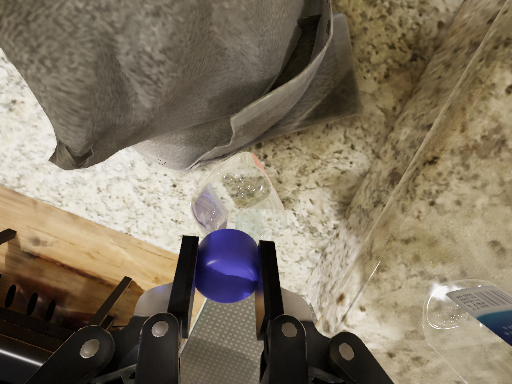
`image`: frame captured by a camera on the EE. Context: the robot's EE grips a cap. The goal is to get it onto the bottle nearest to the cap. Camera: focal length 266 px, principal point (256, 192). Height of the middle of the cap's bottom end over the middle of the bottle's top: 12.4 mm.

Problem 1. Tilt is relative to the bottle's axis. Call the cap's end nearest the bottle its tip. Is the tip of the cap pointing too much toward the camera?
Yes
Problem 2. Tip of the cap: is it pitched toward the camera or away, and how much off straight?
Toward, 13°
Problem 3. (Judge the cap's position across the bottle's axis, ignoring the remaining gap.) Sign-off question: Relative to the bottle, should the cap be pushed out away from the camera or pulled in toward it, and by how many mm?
In toward the camera, 2.4 mm
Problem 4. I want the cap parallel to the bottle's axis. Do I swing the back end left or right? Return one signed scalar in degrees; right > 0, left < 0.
-1
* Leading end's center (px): (228, 253)
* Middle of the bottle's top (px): (237, 240)
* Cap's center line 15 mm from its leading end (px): (227, 275)
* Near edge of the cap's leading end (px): (230, 228)
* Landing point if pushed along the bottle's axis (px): (229, 243)
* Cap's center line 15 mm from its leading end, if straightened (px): (226, 268)
